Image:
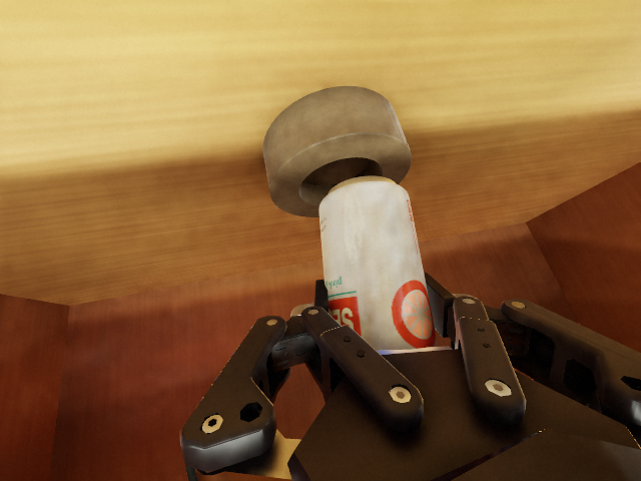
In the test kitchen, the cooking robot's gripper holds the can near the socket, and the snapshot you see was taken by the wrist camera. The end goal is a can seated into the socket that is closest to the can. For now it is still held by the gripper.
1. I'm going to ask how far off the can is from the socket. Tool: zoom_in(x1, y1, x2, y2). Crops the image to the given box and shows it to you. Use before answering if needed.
zoom_in(160, 50, 550, 440)
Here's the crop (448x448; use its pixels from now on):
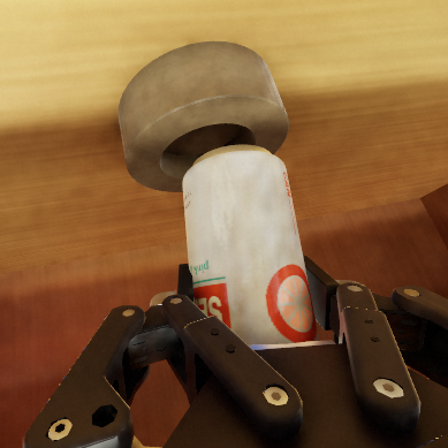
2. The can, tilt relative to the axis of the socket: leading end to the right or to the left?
right
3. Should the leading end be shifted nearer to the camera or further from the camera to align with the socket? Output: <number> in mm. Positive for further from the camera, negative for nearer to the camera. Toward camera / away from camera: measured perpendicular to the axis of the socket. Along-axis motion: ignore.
8
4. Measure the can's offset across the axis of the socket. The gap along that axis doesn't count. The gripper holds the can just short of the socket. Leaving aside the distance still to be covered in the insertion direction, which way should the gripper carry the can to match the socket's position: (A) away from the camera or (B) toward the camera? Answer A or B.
A
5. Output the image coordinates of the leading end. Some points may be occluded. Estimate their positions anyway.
[231, 165]
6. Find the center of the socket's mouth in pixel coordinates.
[207, 155]
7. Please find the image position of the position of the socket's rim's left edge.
[162, 170]
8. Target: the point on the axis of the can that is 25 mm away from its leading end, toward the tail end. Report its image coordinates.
[236, 206]
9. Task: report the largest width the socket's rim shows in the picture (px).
99
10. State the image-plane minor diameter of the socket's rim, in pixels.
50
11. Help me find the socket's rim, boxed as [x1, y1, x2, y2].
[160, 123, 255, 179]
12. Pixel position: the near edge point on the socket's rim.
[198, 128]
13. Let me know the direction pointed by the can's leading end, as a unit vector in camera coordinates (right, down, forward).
[-0.07, -0.95, 0.30]
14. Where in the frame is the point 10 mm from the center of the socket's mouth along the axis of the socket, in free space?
[211, 169]
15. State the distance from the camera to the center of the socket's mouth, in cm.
19.2 cm
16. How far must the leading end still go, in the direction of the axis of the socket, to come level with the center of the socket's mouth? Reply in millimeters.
15 mm
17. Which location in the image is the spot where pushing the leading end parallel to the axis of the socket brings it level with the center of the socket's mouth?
[224, 143]
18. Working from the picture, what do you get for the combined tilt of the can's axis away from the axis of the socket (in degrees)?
8.2
